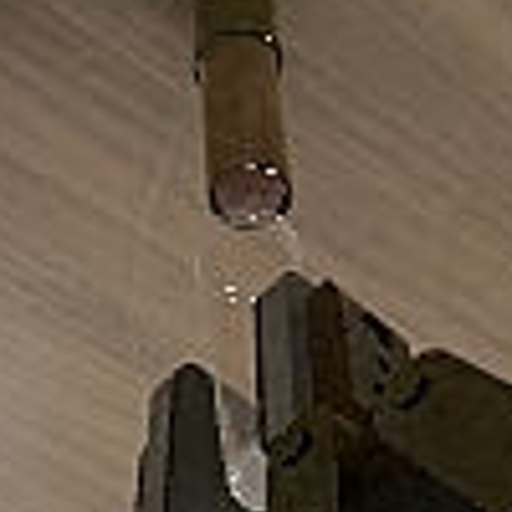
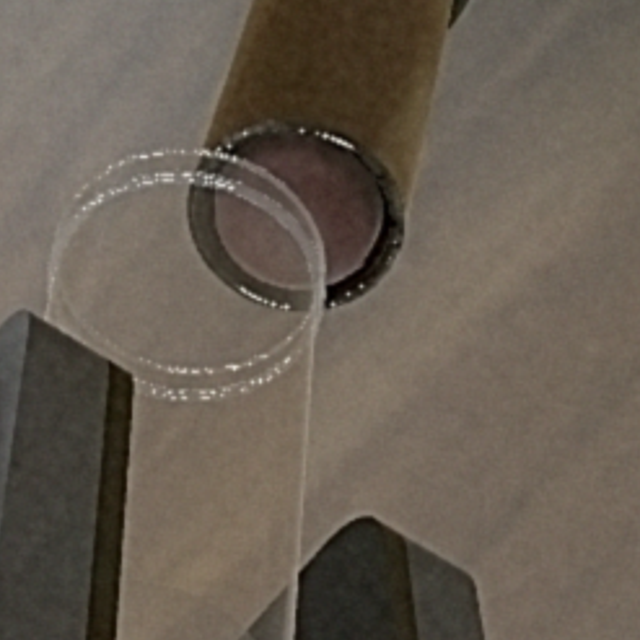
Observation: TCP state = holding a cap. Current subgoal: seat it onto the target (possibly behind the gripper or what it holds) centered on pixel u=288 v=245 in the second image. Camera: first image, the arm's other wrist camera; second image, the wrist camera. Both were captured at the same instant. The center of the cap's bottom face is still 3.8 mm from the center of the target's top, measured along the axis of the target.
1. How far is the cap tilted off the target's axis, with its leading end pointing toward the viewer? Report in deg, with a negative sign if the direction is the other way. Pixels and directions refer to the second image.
1

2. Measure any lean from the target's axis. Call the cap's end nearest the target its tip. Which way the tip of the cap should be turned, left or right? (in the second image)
It should be turned to the right.

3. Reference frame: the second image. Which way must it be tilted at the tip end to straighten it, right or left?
right

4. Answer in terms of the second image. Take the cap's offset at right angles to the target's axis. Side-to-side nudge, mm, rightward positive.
6.0 mm

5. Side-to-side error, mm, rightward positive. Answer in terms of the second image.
-6.0 mm

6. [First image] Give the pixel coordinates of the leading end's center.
[245, 250]

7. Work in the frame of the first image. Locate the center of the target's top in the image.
[251, 210]

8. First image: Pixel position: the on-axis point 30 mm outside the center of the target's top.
[262, 337]

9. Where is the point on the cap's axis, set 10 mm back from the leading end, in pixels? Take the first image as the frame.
[252, 287]

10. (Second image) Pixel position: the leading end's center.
[189, 263]

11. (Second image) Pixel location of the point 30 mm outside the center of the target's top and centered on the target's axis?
[212, 523]

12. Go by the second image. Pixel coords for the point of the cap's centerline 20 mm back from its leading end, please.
[162, 458]

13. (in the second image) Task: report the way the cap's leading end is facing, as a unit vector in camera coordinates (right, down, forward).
[0.07, -0.70, 0.72]

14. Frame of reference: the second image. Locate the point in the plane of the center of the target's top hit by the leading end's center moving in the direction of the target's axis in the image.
[199, 233]

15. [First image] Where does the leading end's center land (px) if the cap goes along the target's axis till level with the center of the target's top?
[244, 236]
